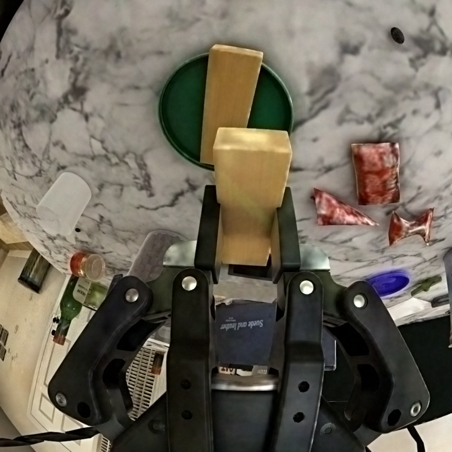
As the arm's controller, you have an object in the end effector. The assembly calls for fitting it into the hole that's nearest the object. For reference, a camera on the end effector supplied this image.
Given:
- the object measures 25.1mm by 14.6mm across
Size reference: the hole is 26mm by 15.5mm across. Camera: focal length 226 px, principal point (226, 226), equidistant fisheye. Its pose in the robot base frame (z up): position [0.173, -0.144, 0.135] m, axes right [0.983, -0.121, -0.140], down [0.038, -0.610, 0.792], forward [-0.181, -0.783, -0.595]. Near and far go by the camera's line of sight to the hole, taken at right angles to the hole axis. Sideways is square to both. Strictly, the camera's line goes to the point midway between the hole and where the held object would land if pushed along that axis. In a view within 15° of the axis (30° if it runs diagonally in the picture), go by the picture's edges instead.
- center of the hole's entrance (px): (255, 264)
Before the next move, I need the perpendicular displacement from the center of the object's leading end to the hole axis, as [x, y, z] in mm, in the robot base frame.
[7.9, -1.7, 0.7]
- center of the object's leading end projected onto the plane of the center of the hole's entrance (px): (242, 261)
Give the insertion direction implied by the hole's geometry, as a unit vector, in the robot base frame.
[-0.21, -0.98, 0.00]
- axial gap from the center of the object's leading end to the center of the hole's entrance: 9.6 mm
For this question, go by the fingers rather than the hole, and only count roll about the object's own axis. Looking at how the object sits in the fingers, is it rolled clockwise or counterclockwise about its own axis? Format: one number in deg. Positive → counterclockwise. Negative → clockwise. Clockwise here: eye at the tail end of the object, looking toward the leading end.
-2
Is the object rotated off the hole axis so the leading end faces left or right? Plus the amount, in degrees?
7° right
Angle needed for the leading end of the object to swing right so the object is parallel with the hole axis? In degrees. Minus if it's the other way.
-7
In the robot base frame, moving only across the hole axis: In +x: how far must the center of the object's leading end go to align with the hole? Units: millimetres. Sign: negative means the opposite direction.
+7.9
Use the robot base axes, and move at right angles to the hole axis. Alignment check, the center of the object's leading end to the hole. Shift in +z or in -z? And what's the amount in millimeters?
0.7 mm +z
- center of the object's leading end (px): (244, 254)
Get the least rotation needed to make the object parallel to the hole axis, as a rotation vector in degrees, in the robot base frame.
[0, 0, -7]
